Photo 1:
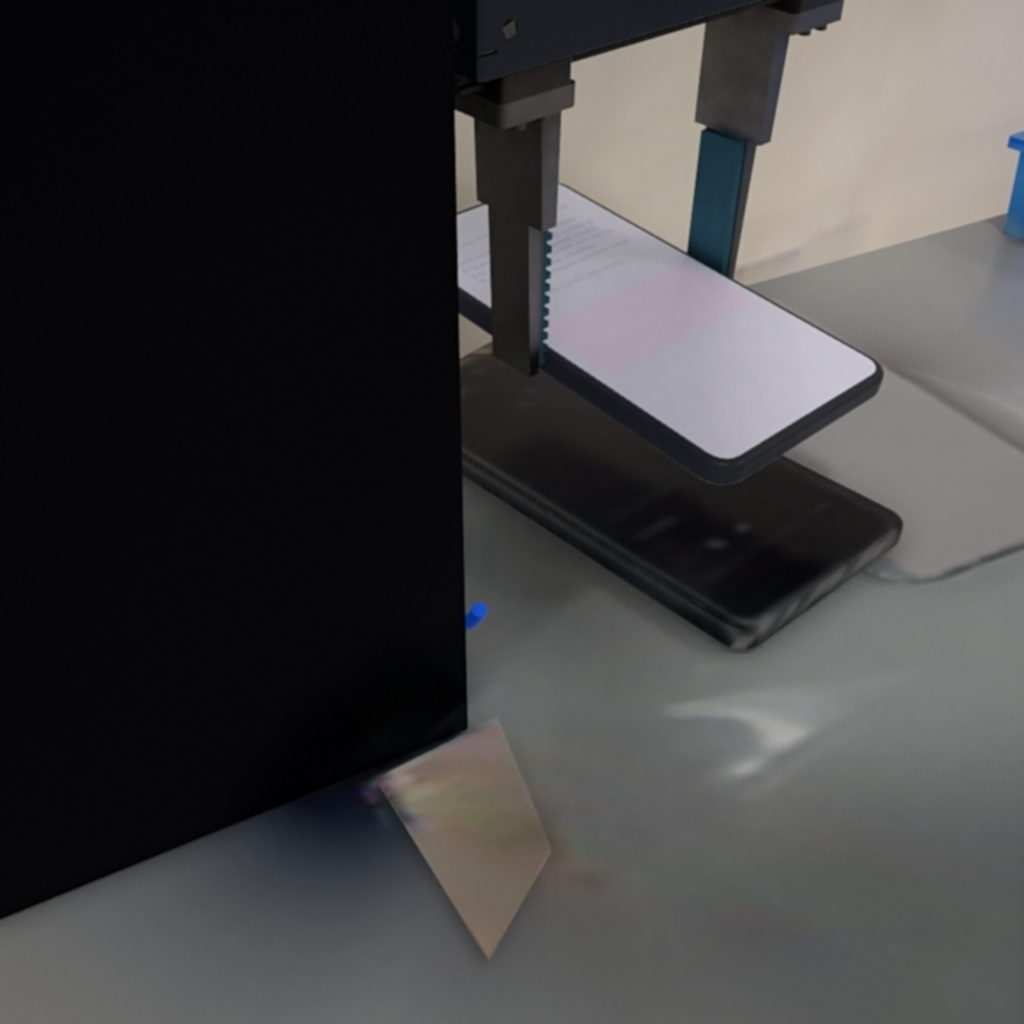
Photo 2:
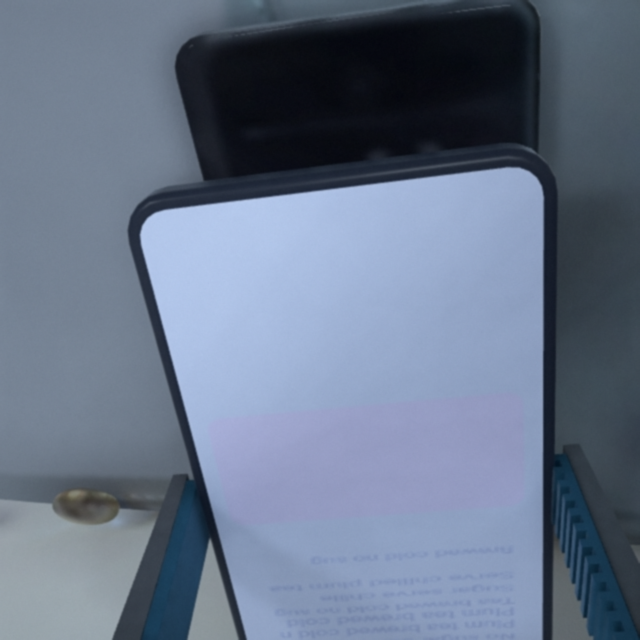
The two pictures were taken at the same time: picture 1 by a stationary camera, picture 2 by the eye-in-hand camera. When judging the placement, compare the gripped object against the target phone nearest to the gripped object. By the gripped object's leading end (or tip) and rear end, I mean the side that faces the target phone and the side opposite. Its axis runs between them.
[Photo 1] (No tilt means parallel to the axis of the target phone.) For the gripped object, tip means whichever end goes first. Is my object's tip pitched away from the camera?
Yes.

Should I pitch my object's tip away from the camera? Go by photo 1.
No.

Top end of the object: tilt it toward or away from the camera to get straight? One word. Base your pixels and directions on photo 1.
away

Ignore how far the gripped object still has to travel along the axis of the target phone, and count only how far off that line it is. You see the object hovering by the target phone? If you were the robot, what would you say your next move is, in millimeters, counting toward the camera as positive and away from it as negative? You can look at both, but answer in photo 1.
+10.4 mm

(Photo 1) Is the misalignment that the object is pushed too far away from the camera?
Yes

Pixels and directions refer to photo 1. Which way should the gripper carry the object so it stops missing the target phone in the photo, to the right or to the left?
It should carry it to the right.

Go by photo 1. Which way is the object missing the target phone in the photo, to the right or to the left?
It's missing it to the left.

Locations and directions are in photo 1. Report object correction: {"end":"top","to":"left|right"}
{"end":"top","to":"left"}

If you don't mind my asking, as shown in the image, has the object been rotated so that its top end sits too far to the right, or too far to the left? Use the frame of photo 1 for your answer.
Its top end sits 5° too far to the right.

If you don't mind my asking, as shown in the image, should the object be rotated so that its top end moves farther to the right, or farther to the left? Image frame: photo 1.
Its top end should move 5° farther to the left.
